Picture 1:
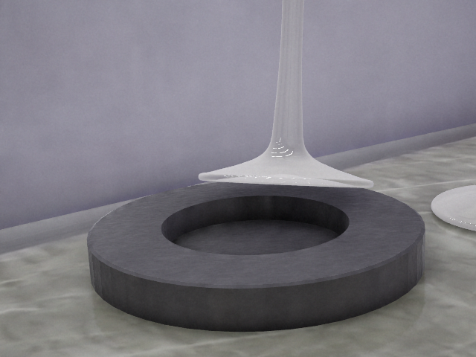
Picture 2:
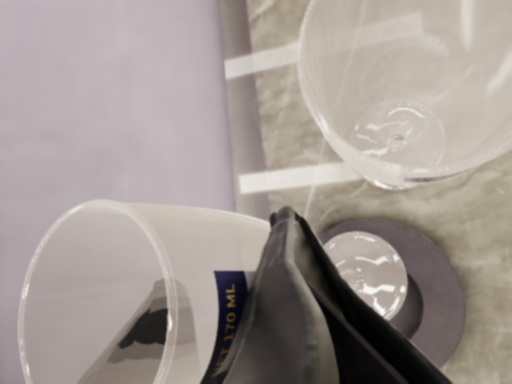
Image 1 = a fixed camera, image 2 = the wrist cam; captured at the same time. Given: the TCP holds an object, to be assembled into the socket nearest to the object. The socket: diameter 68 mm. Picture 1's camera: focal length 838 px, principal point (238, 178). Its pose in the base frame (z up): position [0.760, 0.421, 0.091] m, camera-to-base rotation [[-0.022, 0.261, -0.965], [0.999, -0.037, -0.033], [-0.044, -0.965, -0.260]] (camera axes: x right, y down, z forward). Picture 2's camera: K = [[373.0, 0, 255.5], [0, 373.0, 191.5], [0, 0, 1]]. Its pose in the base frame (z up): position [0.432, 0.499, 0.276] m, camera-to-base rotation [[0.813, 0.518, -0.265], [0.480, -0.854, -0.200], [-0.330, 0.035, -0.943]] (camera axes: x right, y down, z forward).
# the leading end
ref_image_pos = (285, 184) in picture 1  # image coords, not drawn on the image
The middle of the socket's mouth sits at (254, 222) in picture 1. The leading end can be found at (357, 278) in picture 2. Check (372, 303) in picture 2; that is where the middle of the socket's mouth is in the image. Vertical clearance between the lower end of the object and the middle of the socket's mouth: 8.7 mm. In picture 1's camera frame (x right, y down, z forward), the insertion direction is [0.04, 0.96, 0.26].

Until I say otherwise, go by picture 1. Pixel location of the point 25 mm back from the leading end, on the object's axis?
(288, 118)
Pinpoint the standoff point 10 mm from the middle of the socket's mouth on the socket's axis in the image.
(253, 195)
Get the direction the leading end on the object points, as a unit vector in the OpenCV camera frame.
[-0.05, 1.00, 0.01]
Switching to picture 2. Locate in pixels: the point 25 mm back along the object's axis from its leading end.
(347, 279)
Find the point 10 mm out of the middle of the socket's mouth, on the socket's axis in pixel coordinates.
(371, 308)
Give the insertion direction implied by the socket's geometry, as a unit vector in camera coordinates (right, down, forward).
[0.33, -0.04, 0.94]
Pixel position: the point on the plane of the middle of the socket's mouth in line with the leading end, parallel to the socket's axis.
(358, 275)
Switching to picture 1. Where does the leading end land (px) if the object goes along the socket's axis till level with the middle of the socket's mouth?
(286, 206)
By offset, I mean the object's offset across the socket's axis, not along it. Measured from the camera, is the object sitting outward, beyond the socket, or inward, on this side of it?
Outward
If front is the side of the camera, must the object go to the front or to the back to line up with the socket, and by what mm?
To the front, 18 mm.
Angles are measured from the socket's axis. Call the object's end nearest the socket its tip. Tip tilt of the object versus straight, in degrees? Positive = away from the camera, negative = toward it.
-15°
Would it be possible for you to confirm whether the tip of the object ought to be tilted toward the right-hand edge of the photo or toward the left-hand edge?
It ought to be tilted toward the right-hand edge.
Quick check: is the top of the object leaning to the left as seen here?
No.
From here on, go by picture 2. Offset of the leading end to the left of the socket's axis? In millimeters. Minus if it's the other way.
13
